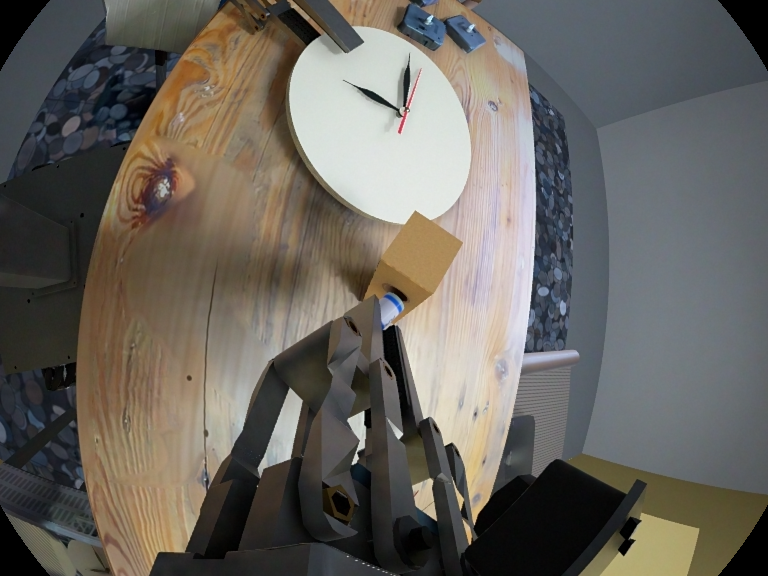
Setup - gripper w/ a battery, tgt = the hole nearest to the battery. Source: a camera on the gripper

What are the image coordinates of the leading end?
x=395, y=300
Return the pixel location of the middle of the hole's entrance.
x=395, y=293
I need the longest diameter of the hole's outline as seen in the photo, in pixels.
28 px
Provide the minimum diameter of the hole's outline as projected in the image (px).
9 px
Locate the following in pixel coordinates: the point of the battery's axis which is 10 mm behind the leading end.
x=384, y=311
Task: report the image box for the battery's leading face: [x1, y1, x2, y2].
[387, 291, 404, 309]
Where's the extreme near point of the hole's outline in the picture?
x=398, y=289
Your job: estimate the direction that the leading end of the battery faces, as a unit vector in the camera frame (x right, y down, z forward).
[0.67, -0.62, 0.41]
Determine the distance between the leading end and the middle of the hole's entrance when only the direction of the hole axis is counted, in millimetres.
2.9 mm
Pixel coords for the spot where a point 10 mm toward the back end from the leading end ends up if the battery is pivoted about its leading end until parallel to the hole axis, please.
x=387, y=314
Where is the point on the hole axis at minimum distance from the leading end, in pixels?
x=393, y=297
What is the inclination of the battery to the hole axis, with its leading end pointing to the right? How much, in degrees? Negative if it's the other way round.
11.8
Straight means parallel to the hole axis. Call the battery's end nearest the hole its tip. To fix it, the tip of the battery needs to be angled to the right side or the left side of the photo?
It needs to be angled to the left side.
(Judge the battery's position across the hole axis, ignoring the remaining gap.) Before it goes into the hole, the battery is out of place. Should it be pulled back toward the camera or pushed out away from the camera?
Pulled back
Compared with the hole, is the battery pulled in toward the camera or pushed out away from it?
Pushed out
